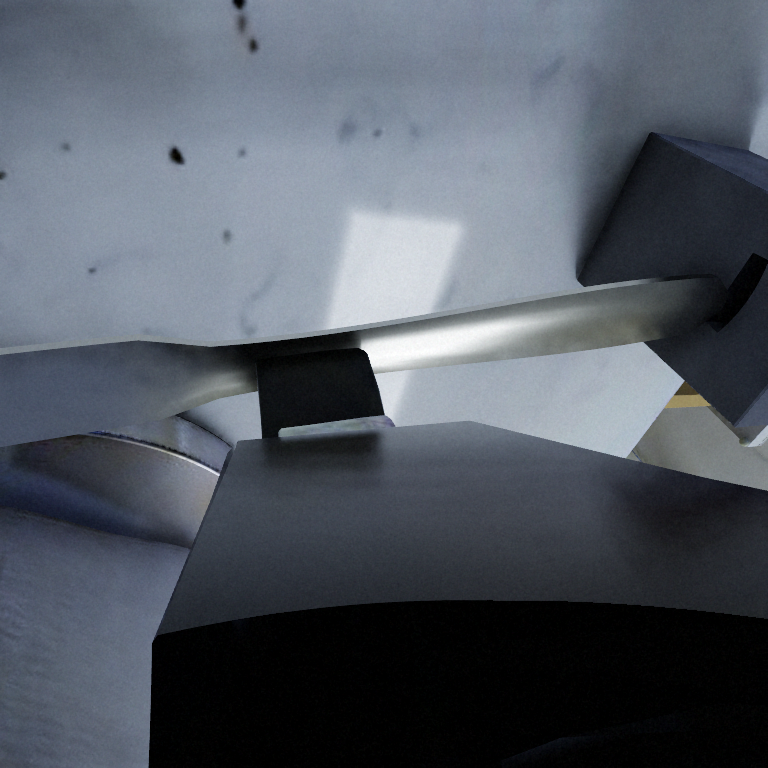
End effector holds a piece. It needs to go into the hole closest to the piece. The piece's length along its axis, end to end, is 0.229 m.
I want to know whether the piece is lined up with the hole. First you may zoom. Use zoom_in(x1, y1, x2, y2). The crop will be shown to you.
zoom_in(388, 80, 768, 460)
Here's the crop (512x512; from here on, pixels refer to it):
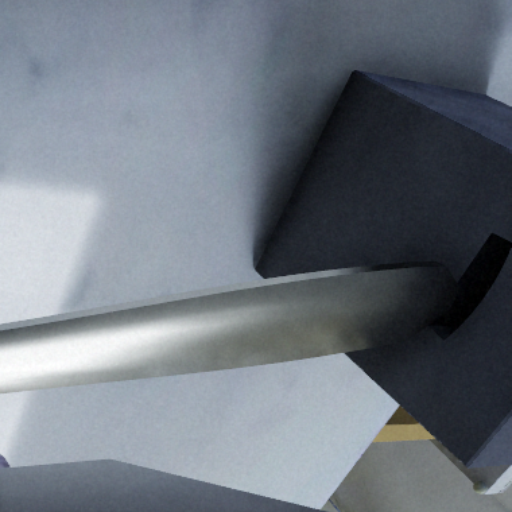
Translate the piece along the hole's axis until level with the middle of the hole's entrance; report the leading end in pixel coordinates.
(461, 299)
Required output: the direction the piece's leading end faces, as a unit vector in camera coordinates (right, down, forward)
[0.95, -0.15, 0.27]
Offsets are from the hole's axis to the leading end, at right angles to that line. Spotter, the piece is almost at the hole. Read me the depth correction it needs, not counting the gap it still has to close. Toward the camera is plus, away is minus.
+1 mm
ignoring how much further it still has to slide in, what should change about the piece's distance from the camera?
make it closer
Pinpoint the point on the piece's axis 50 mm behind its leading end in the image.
(207, 332)
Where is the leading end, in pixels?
(448, 299)
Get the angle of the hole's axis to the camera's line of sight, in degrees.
36°
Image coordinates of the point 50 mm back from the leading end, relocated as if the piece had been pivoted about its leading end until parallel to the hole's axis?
(226, 291)
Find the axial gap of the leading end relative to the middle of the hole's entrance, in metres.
0.004 m
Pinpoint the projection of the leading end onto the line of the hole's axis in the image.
(457, 289)
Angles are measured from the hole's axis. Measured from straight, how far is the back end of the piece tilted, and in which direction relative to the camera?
5°, away from the camera
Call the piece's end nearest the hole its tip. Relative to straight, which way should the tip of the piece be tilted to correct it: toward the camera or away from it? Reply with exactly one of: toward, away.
away
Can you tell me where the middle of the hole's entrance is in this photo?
(470, 289)
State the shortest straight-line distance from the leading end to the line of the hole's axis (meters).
0.002 m
